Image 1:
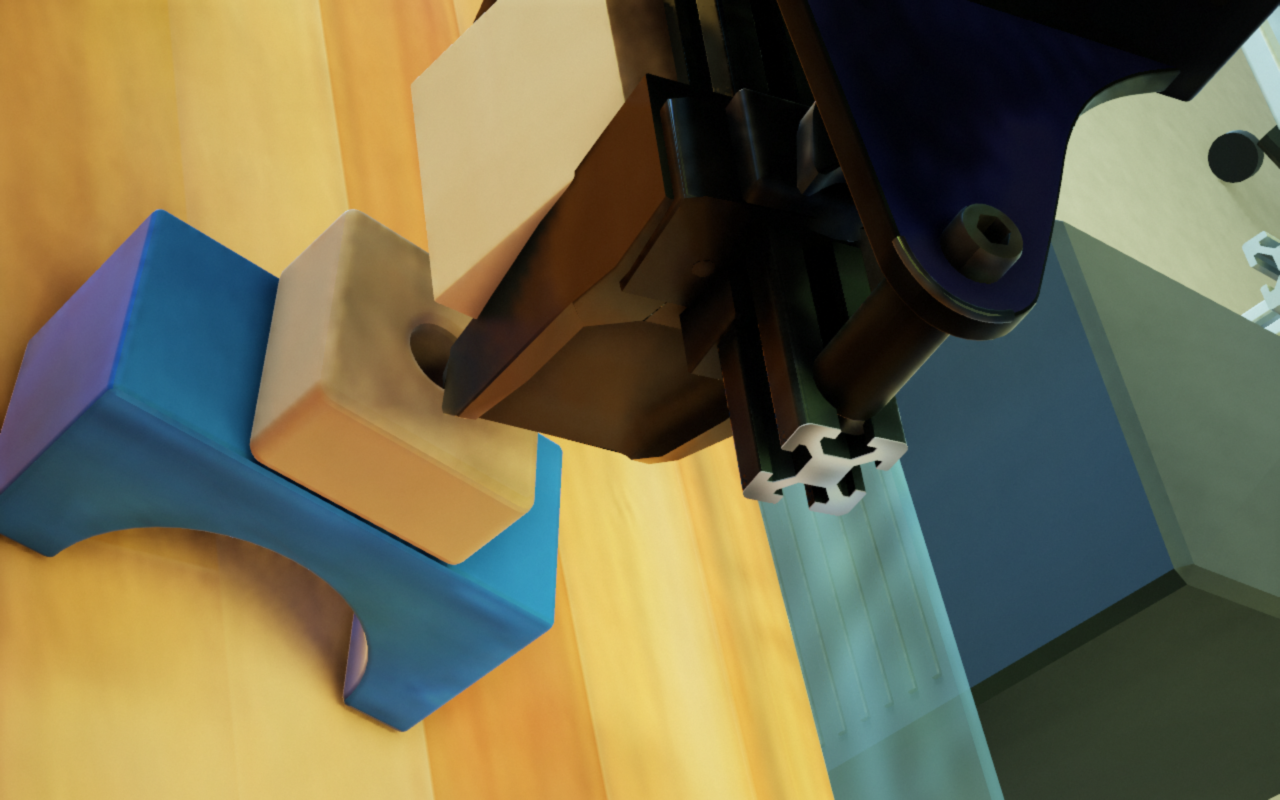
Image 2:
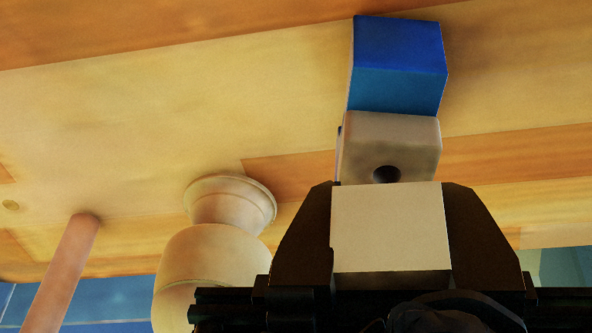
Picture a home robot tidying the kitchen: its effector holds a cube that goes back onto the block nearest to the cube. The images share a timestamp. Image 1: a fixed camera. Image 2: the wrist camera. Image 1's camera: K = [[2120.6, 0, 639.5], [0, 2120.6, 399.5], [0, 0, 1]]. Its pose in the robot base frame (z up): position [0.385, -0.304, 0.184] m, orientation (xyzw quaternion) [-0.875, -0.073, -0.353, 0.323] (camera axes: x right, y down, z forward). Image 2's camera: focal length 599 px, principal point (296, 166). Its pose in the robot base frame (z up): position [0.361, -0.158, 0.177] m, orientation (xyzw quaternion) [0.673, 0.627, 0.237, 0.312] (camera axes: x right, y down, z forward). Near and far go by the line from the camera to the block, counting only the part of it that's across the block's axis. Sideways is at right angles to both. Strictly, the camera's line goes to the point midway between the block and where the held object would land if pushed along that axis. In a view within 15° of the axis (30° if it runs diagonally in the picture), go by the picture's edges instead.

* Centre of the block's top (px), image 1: (442, 353)
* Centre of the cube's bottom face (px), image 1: (529, 239)
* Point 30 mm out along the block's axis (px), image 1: (620, 201)
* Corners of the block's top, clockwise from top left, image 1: (349, 197), (548, 322), (538, 514), (319, 390)
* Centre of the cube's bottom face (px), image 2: (388, 216)
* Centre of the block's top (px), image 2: (387, 175)
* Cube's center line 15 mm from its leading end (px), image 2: (389, 258)
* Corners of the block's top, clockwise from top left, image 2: (344, 138), (444, 146), (425, 208), (335, 201)
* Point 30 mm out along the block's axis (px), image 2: (390, 252)
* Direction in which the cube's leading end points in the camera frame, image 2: [0.07, -0.72, 0.69]
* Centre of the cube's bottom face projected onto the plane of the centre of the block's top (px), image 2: (385, 166)
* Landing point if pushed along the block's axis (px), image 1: (411, 341)
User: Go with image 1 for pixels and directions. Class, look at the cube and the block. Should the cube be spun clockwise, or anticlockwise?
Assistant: clockwise
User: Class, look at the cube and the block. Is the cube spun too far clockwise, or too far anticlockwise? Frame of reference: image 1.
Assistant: anticlockwise
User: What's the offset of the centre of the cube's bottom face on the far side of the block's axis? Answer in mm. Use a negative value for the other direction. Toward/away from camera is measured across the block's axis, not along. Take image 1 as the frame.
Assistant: -2.9
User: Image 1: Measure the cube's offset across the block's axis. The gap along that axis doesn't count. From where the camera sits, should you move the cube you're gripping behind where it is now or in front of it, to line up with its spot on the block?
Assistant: Behind
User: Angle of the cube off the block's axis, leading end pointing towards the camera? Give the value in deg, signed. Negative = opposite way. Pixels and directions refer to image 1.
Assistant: 0
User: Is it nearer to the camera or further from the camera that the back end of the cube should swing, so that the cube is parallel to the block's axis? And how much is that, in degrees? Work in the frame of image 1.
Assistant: 0 degrees
